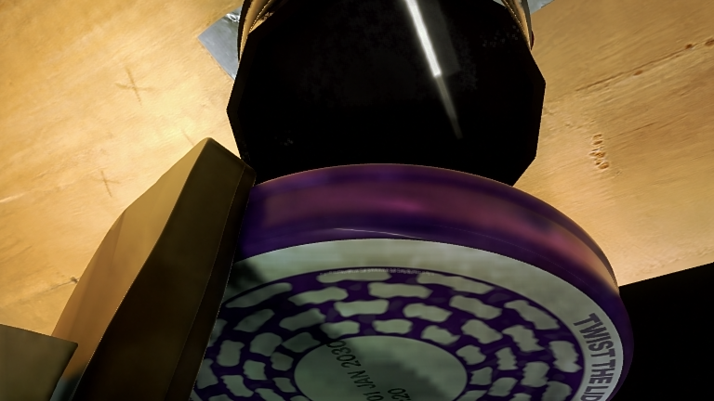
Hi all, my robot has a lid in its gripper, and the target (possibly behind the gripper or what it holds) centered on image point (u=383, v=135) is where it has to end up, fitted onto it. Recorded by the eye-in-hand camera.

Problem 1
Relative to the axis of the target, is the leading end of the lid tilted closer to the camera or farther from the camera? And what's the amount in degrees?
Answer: 6 deg closer

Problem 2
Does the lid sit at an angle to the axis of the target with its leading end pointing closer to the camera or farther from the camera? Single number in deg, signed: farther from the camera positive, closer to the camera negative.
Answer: -6

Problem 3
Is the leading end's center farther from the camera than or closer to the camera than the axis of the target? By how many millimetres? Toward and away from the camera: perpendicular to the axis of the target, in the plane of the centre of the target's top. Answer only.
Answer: 14 mm farther

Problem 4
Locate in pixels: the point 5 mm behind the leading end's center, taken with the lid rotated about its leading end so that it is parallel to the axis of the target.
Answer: (379, 363)

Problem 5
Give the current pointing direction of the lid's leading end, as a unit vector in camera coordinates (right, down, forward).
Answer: [0.03, -0.68, 0.73]

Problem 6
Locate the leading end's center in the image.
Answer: (379, 334)

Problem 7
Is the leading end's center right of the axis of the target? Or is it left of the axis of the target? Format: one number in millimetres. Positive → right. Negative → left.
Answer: -1

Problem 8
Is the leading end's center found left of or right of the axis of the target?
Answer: Left

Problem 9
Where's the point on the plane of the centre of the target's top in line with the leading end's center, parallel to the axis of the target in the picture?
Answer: (379, 194)

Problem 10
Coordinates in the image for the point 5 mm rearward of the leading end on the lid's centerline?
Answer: (379, 365)
